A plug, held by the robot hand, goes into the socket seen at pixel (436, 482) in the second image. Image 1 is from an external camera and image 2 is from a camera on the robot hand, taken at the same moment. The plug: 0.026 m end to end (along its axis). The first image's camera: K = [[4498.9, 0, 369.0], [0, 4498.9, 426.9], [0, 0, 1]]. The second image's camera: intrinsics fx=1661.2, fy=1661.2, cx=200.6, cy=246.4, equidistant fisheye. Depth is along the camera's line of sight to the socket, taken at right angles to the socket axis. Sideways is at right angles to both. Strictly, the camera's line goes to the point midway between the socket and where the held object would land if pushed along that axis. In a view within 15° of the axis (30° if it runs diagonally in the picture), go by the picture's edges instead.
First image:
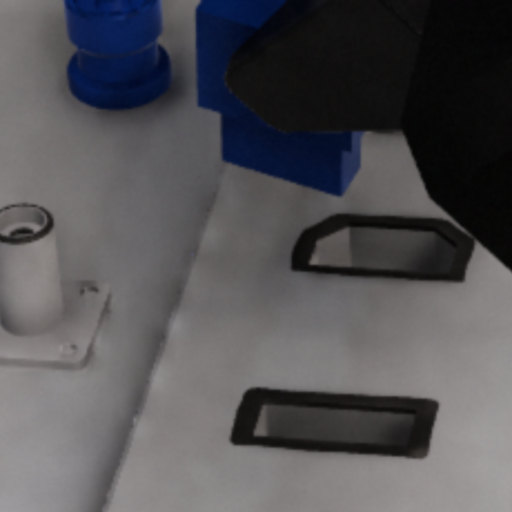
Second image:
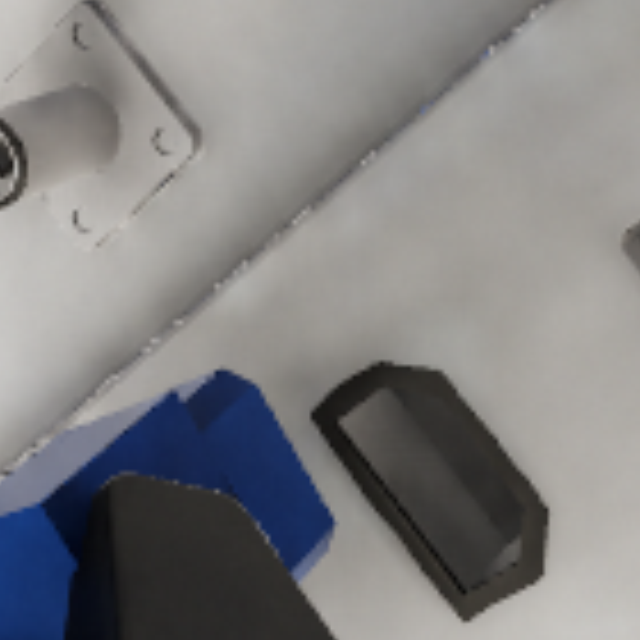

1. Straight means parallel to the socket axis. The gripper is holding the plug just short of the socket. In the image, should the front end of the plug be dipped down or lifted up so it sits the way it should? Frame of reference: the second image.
down
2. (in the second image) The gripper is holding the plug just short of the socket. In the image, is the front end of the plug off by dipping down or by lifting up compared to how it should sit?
up
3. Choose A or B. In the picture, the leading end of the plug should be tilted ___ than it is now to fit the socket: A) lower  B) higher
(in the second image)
A
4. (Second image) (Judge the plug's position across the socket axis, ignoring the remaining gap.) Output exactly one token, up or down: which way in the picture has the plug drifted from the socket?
up
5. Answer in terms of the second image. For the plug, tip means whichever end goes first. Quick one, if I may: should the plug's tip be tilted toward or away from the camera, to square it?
Away
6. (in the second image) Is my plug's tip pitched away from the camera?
No.
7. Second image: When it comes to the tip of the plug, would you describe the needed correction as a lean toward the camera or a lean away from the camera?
Away
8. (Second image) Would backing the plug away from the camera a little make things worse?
Yes
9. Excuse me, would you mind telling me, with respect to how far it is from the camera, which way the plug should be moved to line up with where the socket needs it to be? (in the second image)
Nearer the camera
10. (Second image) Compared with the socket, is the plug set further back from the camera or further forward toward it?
Further back
